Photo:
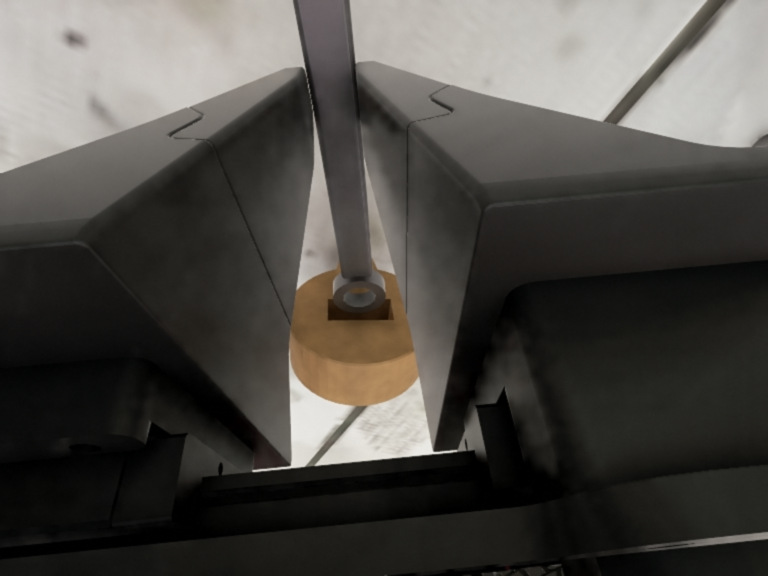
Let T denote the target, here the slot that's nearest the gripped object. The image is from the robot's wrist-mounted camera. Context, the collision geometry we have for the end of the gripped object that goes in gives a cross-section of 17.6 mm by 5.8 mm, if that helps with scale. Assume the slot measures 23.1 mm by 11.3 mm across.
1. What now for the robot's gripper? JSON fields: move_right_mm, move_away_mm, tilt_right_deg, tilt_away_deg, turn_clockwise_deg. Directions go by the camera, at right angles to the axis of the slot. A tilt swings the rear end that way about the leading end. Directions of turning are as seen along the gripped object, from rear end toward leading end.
{"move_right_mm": -0.2, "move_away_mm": 0.0, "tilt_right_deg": 7, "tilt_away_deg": 14, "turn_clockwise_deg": -1}
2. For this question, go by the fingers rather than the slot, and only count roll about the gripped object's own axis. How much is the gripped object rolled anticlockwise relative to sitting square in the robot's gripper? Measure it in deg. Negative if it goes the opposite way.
-1
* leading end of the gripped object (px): (361,305)
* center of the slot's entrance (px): (360,309)
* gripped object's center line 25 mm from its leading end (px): (354,259)
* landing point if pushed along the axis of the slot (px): (360,309)
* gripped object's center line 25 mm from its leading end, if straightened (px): (364,246)
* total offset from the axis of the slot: 0.2 mm
